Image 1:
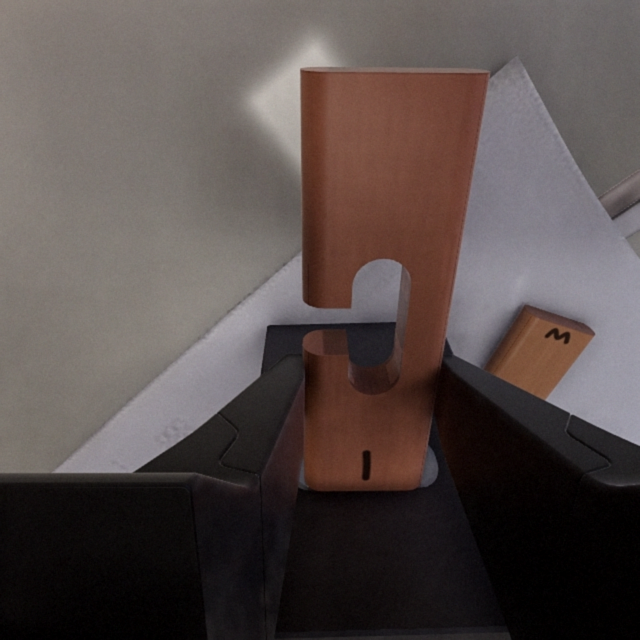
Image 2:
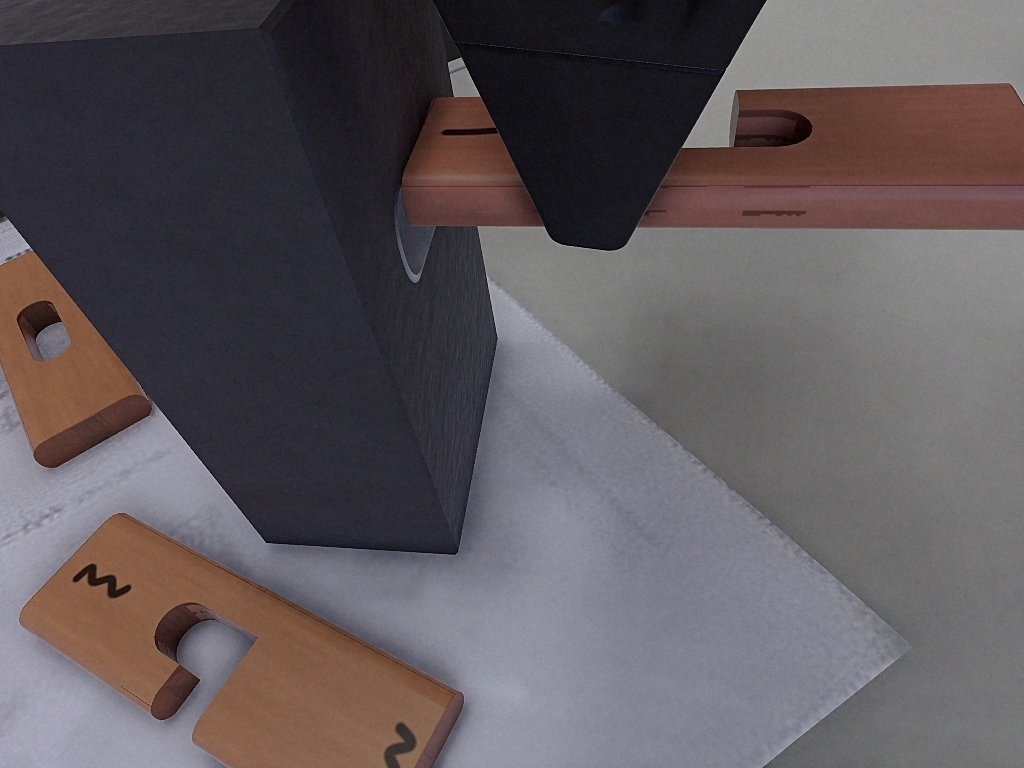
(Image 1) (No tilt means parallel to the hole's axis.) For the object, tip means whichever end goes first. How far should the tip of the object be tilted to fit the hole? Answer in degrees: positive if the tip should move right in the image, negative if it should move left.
+2°
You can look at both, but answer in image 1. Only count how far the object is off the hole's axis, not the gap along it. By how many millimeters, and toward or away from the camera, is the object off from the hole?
5 mm toward the camera.
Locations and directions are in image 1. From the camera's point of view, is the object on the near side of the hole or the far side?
The near side.
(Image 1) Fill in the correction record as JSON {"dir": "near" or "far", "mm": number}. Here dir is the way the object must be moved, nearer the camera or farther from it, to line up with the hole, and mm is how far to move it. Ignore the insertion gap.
{"dir": "far", "mm": 5}
